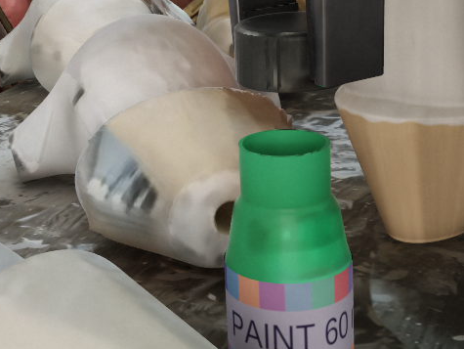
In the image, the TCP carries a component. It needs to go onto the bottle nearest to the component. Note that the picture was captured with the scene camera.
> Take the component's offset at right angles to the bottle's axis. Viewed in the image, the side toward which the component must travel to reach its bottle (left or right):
Left

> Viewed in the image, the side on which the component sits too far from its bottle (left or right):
Right

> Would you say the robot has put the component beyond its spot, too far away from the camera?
Yes
